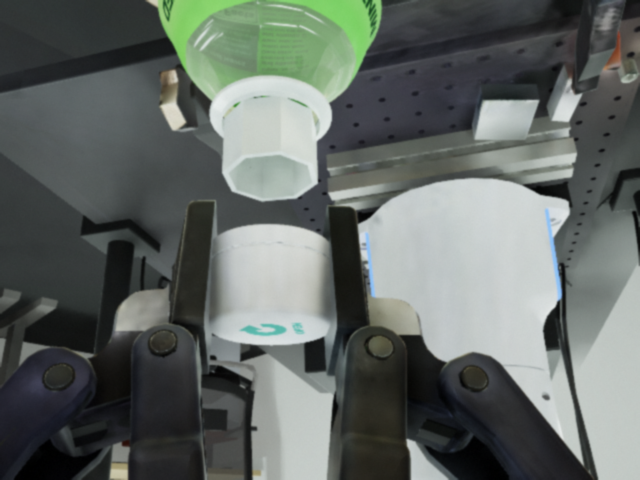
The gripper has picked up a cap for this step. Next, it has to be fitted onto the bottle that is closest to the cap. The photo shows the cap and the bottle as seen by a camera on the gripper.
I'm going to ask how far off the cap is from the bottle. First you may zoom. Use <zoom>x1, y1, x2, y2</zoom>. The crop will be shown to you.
<zoom>100, 90, 390, 380</zoom>
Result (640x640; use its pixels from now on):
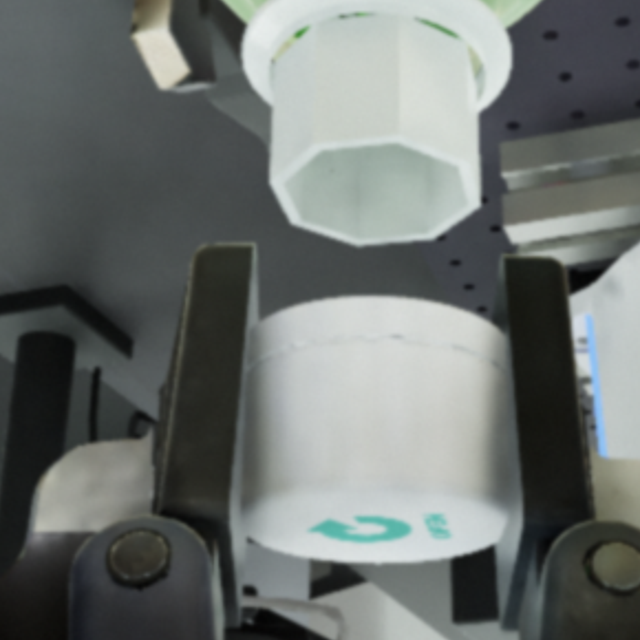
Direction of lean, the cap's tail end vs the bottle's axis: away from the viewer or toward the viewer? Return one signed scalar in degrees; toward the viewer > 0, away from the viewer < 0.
-1
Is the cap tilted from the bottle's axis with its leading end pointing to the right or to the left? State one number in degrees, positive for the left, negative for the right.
-1
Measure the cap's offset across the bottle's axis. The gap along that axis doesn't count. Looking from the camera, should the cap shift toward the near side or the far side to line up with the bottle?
Near side
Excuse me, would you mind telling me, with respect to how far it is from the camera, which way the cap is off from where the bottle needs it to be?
Too far from the camera
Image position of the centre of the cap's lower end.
(378, 350)
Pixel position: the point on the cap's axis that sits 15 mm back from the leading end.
(376, 479)
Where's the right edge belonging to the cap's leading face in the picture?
(511, 352)
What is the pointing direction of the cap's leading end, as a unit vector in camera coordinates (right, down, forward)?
[-0.02, -0.91, 0.41]
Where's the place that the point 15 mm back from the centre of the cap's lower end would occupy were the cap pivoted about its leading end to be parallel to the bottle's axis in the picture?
(378, 478)
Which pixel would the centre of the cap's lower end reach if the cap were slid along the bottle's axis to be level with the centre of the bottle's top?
(378, 205)
